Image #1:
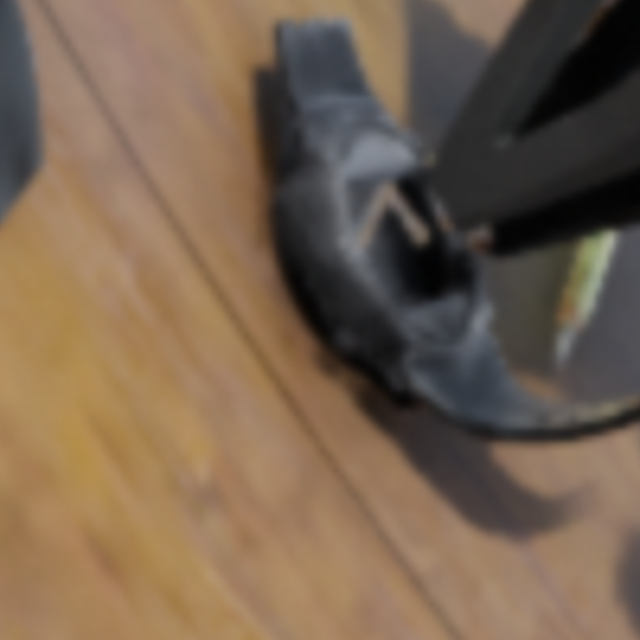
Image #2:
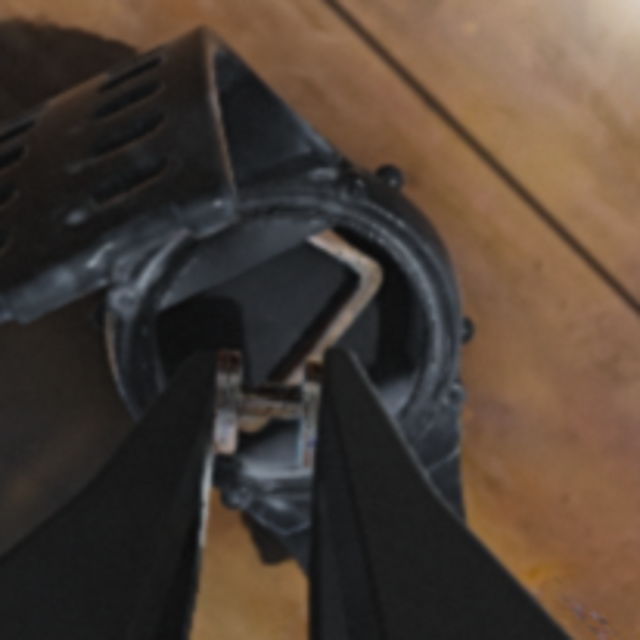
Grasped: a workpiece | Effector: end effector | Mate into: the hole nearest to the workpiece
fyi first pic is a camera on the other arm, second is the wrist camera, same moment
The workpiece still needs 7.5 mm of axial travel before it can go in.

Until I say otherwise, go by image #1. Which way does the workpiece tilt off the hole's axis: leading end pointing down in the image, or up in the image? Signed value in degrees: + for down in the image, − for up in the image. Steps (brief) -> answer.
Leading end at (450, 207)
10 mm back along its center line: (498, 181)
If it were straight, that would be at (495, 183)
The difference has a component of 0.3 px up in the image
At about 5.88 px/mm, that's 0.3 / 5.88 = 0.1 mm
Its back end leans asin(0.1 / 10) = 1° that way, so its leading end points down in the image
=> +1

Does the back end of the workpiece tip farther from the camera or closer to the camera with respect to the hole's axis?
Farther

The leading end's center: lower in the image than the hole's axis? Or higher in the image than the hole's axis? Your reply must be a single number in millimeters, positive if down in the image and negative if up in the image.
-0.8

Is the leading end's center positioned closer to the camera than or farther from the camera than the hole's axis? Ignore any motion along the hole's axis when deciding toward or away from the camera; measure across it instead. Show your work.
Image #1: leading end at (450, 207), hole at (410, 235)
Image #2: leading end at (270, 400), hole at (290, 350)
Let g be the gap along the axis, d the offset away from image #1's camera, and s the offset downward in image #1
s ≈ -0.8 mm
In image #1 it looks 8.6 mm out along the axis: 0.88 g + 0.47 d = 8.6
In image #2 it looks -3.5 mm across the axis (right is positive): -0.92 d - 0.4 s = -3.5
Solving: g = 7.6 mm, d = 4.2 mm
=> Farther

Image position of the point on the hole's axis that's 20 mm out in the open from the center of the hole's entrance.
(500, 186)

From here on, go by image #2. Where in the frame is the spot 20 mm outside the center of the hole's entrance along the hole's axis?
(305, 433)

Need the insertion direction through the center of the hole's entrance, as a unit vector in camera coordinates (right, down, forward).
[-0.06, -0.25, 0.97]

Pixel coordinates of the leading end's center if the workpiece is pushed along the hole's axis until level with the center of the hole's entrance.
(267, 371)

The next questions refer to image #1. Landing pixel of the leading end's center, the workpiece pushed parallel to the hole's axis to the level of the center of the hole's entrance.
(418, 225)

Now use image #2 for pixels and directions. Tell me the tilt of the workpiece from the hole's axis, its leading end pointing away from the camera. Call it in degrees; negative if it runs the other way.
-4
